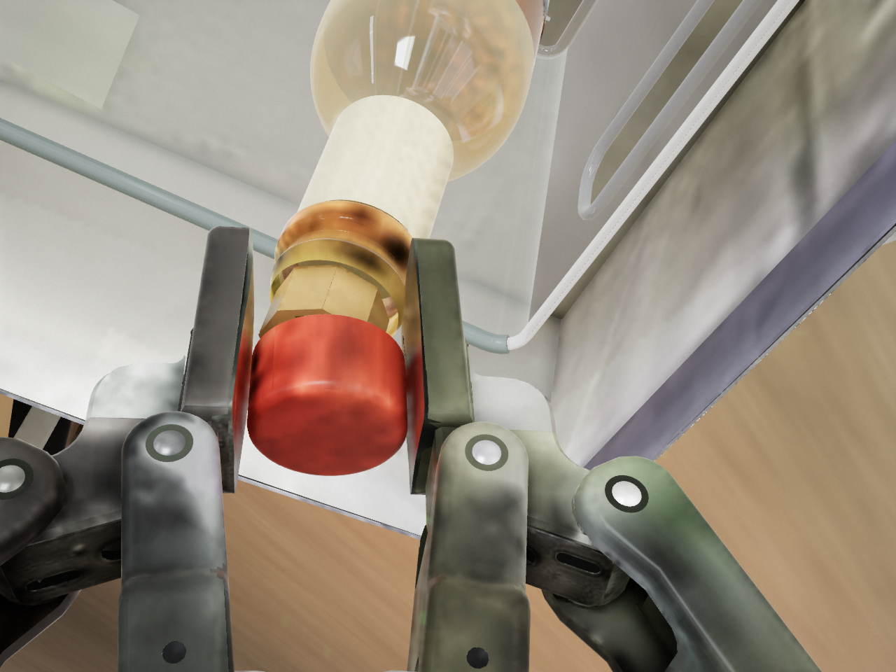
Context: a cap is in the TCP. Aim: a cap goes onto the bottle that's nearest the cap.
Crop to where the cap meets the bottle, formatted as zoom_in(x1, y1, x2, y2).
zoom_in(200, 210, 500, 510)
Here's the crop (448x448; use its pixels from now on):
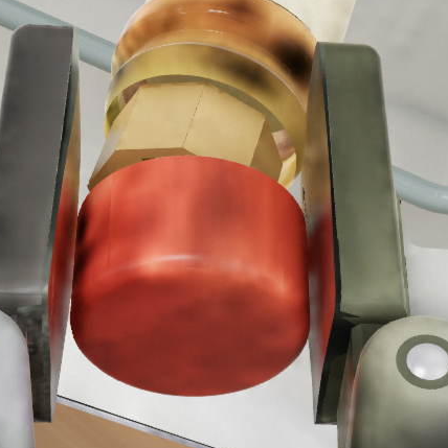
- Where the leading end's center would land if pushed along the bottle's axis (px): (201, 203)
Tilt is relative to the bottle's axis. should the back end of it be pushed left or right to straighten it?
left
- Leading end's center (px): (192, 229)
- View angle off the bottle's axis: 50.5°
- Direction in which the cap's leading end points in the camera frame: [-0.04, -0.77, 0.63]
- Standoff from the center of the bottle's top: 3.8 mm
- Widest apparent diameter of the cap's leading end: 229 px
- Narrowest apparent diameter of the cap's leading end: 142 px
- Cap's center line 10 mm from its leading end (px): (189, 306)
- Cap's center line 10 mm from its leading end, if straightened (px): (168, 301)
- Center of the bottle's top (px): (176, 208)
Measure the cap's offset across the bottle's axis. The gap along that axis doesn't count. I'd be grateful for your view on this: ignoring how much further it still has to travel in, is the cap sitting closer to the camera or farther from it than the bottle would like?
closer
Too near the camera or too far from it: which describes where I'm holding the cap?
Too near the camera.
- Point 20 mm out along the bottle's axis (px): (124, 353)
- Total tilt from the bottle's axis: 12.9°
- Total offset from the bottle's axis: 3.2 mm
